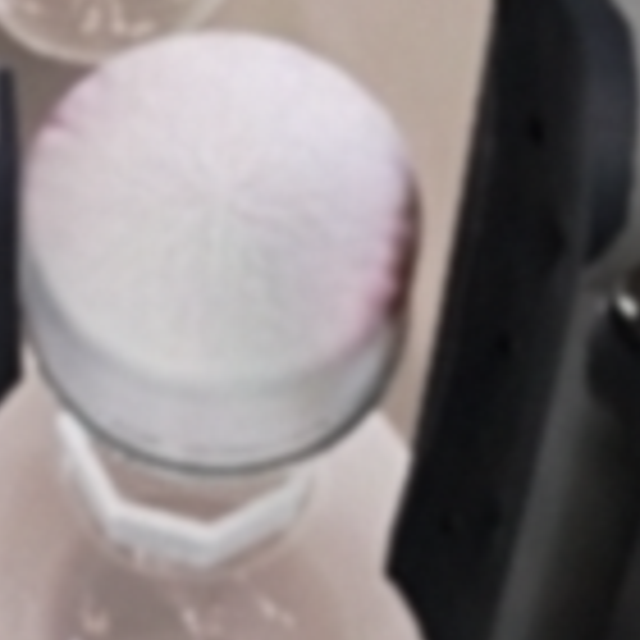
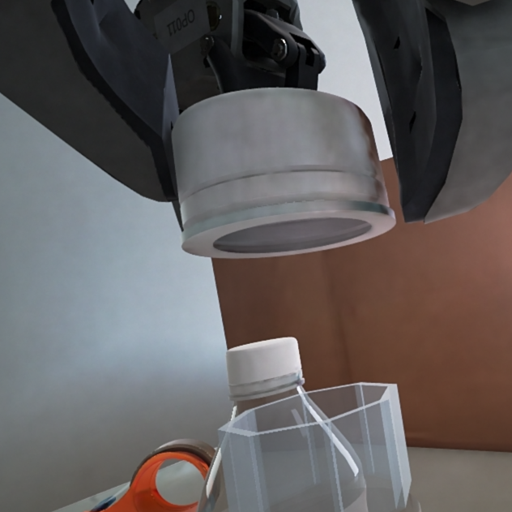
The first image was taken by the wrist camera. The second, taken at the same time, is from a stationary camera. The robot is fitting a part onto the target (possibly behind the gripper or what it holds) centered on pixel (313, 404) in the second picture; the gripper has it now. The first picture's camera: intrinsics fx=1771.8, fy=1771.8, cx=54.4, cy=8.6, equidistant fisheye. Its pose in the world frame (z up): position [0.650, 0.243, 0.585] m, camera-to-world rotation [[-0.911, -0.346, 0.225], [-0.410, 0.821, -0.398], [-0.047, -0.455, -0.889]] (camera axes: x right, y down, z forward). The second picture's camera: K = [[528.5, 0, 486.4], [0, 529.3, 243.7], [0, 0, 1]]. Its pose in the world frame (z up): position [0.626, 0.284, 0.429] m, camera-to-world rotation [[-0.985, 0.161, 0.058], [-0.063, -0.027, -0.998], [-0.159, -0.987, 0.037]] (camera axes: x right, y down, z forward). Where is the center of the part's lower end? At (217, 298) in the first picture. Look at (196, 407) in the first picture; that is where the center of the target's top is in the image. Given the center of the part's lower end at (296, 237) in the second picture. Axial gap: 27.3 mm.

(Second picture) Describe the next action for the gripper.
Tilt the part's back end 5.7° closer to the camera, pivoting on its leading end. Move the part 1.1 mm left and 2.8 mm closer to the camera. Then slide it straight on.
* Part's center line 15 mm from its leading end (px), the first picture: (225, 222)
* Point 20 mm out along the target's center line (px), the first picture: (202, 352)
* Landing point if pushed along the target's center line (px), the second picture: (320, 399)
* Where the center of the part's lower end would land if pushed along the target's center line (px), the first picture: (206, 380)
